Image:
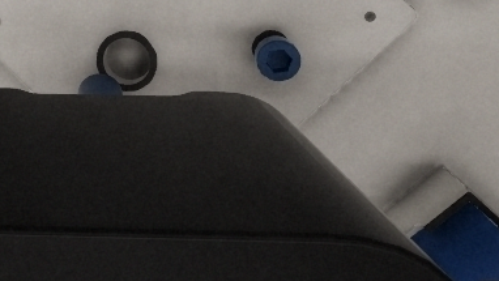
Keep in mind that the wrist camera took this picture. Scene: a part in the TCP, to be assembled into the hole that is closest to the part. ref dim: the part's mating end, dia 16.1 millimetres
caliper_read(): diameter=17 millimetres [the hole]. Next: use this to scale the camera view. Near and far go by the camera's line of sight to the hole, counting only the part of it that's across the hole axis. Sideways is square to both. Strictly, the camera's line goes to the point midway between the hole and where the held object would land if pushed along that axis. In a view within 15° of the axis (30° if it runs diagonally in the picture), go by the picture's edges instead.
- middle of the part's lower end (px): [100, 94]
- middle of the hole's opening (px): [126, 61]
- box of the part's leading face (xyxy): [77, 73, 122, 115]
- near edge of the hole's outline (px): [138, 41]
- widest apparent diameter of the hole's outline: 49 px
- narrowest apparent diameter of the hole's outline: 46 px
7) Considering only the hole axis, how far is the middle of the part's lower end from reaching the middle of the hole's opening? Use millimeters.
Unclear from nearly end-on: probably 0 to 14 mm. A look from the side would help.
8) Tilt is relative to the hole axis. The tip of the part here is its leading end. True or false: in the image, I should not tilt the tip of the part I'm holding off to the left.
True
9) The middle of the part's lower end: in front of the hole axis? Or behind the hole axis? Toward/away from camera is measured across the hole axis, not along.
behind
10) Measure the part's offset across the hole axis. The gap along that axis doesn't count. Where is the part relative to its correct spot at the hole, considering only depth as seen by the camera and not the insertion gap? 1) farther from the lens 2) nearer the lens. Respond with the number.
1
